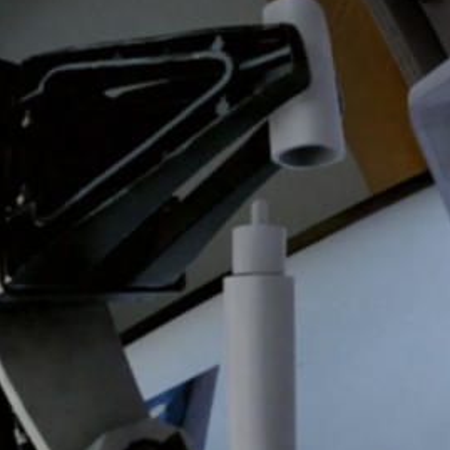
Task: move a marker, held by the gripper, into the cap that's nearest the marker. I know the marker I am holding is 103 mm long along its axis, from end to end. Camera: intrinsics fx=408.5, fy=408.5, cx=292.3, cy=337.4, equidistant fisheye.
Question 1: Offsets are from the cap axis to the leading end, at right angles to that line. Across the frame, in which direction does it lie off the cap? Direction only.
left
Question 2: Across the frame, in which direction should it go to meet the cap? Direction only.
right
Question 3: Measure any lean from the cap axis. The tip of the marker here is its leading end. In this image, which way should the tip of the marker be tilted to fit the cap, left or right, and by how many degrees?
Left, 4 degrees
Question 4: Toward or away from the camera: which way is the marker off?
Away from the camera
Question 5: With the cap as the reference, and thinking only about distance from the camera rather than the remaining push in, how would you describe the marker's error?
Further from the camera than the target
